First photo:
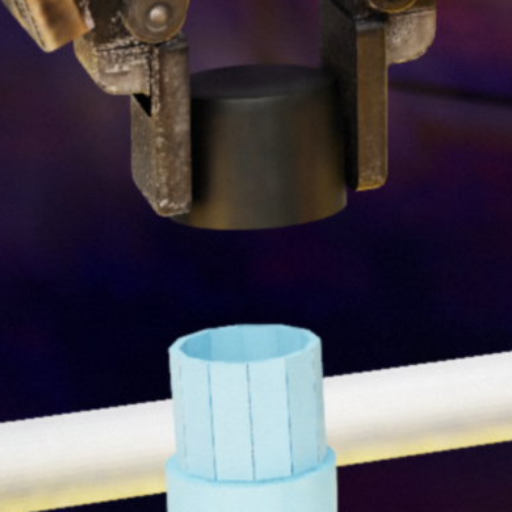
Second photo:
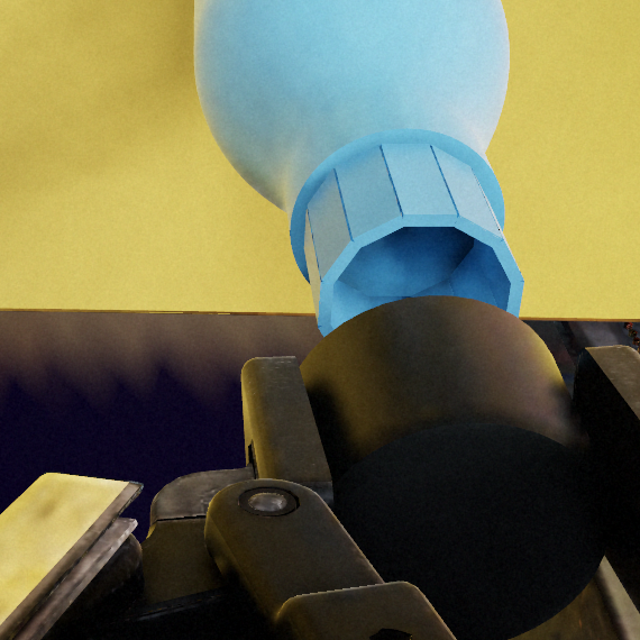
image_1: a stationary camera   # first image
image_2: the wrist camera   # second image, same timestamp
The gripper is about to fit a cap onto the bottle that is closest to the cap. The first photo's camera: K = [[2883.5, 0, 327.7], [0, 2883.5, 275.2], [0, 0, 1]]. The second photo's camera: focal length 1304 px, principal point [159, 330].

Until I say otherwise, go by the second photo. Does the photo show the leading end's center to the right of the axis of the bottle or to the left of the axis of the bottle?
Left

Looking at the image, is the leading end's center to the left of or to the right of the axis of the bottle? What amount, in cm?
0.41 cm left

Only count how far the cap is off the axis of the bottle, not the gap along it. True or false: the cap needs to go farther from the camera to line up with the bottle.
True

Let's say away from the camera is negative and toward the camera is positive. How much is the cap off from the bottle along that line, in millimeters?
+1.8 mm

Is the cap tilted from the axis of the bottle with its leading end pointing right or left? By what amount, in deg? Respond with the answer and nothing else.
0.7° left
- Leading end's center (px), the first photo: [257, 208]
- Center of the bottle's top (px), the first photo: [244, 343]
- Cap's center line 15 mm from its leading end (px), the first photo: [252, 138]
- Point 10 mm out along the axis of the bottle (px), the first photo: [241, 297]
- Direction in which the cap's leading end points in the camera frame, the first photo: [0.06, 0.97, 0.25]
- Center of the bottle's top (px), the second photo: [420, 304]
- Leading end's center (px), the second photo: [421, 412]
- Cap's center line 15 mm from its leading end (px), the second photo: [441, 482]
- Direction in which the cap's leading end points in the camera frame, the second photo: [0.00, -0.53, 0.85]
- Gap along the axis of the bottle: 2.88 cm
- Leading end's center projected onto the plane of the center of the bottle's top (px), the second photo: [391, 302]
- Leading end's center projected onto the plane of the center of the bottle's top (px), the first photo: [265, 341]
